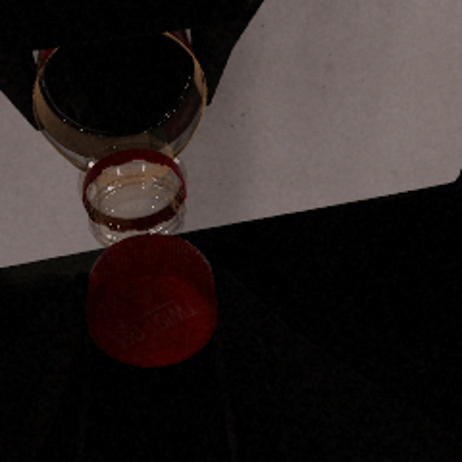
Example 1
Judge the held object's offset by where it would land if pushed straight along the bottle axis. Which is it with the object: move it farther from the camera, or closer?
Move it farther from the camera, 1.8 mm.

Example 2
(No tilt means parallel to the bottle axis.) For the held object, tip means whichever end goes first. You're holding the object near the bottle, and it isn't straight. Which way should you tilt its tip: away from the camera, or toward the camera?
toward

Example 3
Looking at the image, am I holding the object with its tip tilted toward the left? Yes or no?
No

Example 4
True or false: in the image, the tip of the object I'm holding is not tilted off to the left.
True

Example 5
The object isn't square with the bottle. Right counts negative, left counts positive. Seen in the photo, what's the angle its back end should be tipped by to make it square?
-4°
